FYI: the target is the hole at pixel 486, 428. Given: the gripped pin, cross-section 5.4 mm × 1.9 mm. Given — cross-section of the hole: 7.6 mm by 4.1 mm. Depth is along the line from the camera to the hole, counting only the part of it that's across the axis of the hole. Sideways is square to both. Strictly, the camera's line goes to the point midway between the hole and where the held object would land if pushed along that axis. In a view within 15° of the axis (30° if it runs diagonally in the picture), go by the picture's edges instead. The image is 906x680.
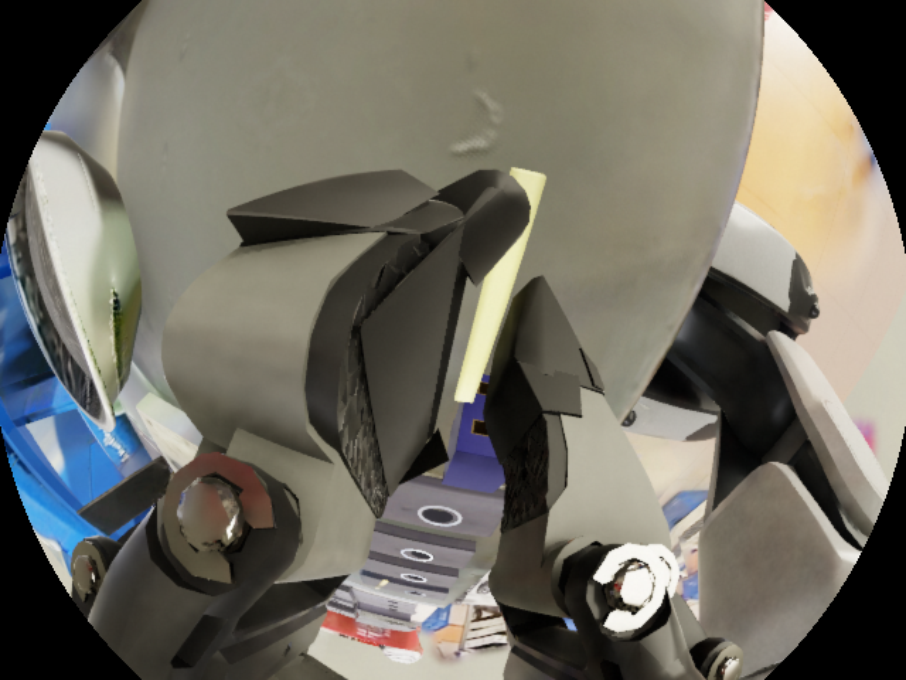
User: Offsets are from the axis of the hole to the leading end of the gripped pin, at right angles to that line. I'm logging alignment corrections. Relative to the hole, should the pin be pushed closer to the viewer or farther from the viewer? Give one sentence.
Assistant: It should be pushed closer to the viewer.
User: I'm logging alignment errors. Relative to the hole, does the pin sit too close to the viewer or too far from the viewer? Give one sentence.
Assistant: It sits too far from the viewer.
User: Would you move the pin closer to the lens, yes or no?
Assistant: Yes
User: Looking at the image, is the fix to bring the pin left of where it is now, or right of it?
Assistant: The fix is to bring it right.
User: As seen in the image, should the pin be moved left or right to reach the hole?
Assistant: Right
